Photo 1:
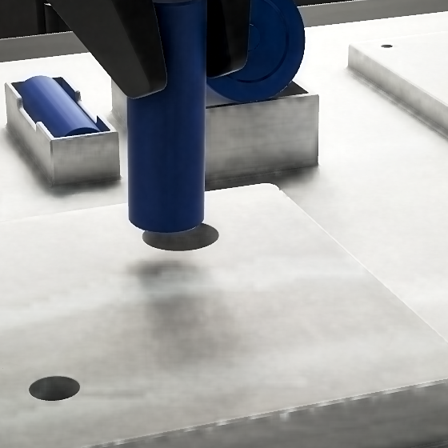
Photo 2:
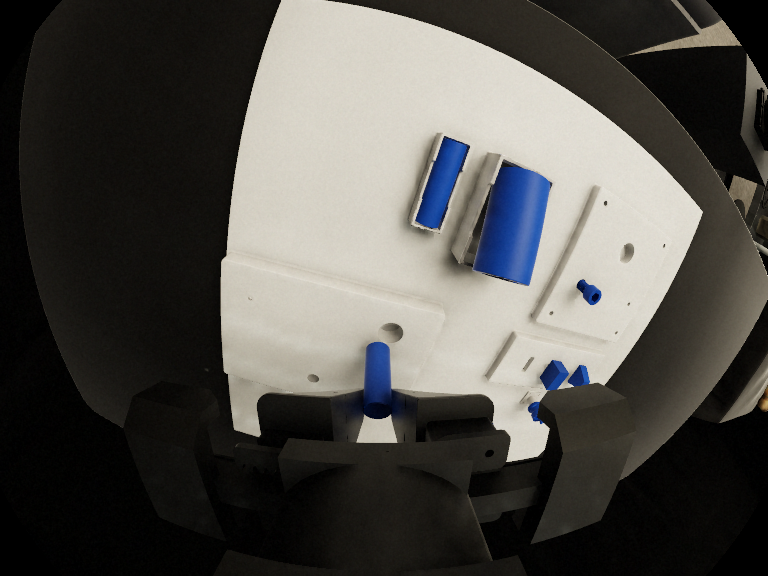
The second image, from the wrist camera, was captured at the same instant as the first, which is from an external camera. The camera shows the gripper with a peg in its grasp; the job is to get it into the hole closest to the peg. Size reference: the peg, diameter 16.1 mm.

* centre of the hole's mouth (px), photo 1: (180, 235)
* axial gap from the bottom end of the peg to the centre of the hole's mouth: 8.5 mm

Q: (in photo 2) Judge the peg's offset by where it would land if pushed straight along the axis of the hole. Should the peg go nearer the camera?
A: Yes
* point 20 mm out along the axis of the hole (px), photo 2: (391, 353)

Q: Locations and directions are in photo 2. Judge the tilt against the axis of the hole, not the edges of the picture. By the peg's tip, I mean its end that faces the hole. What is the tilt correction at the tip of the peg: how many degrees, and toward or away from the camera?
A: 3° away from the camera

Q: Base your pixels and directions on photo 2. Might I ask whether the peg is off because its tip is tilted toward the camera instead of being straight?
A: Yes
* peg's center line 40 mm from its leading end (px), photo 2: (377, 398)
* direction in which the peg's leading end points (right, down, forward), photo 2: [-0.01, -0.52, 0.86]
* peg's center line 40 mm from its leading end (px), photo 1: (166, 36)
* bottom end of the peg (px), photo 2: (377, 350)
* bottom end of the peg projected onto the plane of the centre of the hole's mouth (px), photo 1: (167, 255)
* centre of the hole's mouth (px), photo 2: (390, 333)
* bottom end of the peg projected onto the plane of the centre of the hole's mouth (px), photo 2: (377, 342)
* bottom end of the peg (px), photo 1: (166, 218)

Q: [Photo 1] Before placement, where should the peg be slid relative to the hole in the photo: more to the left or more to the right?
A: It should be slid more to the right.

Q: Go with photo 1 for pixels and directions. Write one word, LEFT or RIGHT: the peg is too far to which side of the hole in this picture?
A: LEFT
